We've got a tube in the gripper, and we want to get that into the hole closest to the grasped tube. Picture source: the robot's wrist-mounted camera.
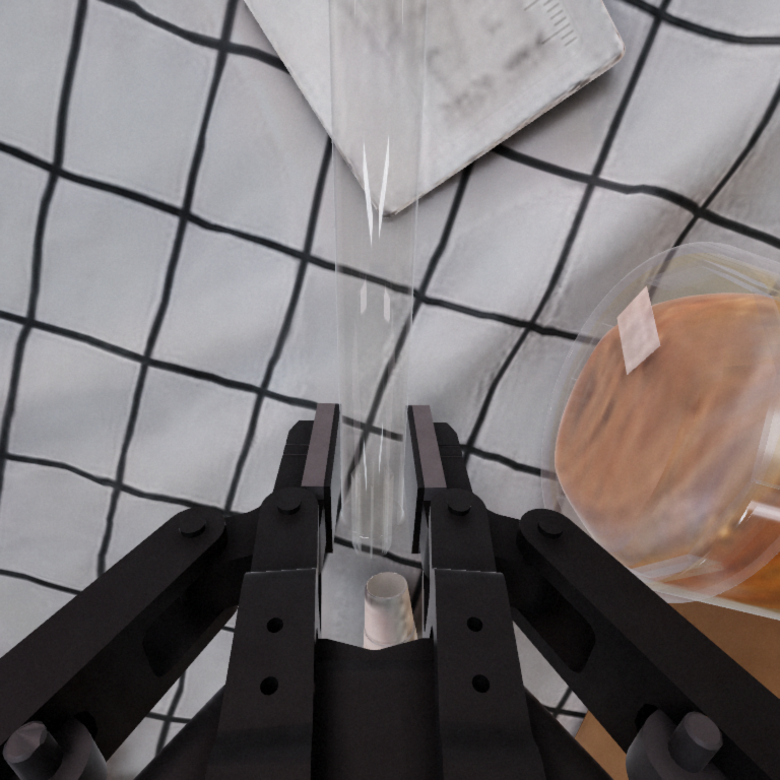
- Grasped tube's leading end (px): [371, 543]
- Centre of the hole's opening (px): [386, 584]
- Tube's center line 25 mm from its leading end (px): [372, 484]
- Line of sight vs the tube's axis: 44 degrees
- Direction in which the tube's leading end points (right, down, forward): [-0.03, 0.88, 0.48]
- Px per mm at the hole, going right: 2.9
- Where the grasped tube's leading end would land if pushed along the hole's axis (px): [375, 590]
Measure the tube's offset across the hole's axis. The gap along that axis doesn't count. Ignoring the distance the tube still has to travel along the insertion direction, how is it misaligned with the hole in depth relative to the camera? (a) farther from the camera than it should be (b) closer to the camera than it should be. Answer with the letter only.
b
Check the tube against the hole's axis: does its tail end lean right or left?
Right
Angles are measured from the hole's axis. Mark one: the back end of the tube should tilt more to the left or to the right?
left
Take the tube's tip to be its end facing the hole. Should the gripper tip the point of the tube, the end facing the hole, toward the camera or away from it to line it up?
Toward the camera
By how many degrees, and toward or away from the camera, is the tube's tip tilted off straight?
13 degrees, away from the camera.
